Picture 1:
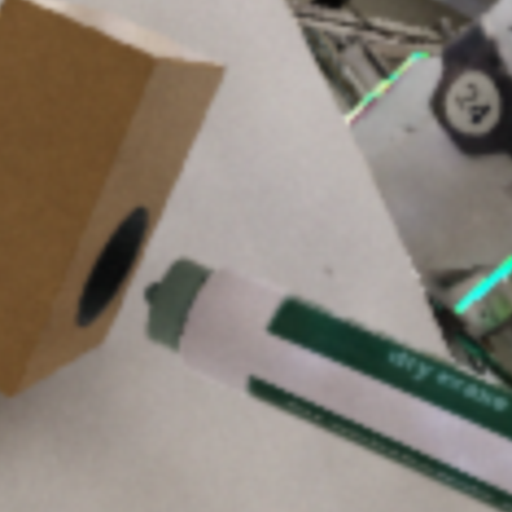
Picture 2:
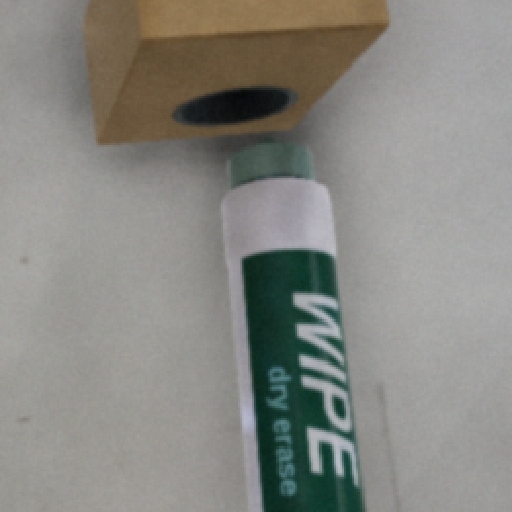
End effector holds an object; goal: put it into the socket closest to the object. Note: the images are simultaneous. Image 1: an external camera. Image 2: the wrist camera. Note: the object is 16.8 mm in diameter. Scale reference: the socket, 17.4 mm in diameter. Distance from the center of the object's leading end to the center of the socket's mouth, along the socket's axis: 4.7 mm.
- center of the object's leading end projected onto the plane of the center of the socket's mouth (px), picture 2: (262, 109)
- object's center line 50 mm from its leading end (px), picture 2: (300, 458)
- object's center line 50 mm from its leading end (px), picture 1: (454, 425)
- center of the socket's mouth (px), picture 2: (235, 107)
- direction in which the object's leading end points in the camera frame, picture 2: [-0.06, -0.91, 0.42]
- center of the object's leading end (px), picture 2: (267, 137)
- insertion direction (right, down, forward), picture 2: [-0.13, -0.95, 0.27]

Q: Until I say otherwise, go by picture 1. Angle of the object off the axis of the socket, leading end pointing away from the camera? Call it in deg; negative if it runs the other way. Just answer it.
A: 8
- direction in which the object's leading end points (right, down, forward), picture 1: [-0.83, -0.39, 0.40]

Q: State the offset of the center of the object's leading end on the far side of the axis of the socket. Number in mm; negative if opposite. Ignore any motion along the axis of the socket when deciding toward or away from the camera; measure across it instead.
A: 5.6

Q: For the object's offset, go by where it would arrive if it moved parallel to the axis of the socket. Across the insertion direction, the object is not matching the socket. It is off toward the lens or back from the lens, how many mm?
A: Back from the lens, 5.6 mm.
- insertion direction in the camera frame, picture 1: [-0.83, -0.49, 0.26]
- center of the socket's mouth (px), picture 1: (113, 267)
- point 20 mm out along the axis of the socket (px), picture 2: (254, 231)
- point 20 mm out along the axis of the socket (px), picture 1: (231, 334)
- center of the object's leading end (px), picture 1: (146, 290)
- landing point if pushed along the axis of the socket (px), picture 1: (119, 275)

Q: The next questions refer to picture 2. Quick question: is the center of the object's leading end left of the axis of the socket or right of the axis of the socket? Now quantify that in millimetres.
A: right, 4.3 mm

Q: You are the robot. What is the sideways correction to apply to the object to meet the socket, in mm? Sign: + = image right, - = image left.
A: -4.3 mm
